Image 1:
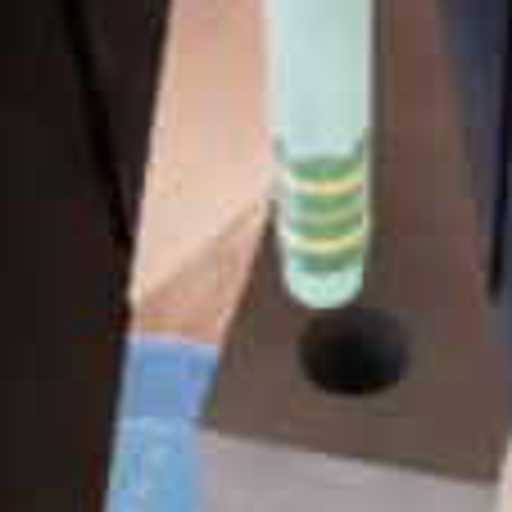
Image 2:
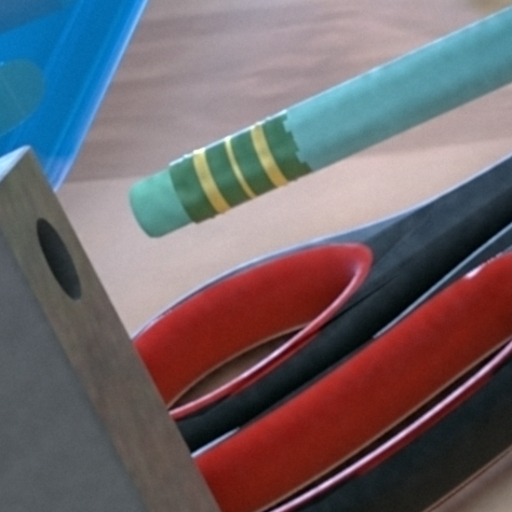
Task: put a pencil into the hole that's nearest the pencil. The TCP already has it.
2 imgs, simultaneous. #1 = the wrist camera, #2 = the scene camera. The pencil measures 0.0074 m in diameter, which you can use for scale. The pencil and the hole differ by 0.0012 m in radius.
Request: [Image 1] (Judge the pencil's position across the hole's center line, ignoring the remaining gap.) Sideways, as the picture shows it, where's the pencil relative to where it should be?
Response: Too far left
